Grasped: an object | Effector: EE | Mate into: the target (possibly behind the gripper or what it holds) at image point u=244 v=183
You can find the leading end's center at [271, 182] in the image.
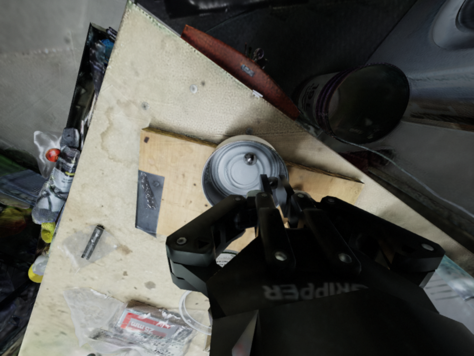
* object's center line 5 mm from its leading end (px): [272, 185]
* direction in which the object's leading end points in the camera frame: [0.03, -0.58, 0.81]
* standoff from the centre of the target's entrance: 5.6 mm
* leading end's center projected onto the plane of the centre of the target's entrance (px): [270, 180]
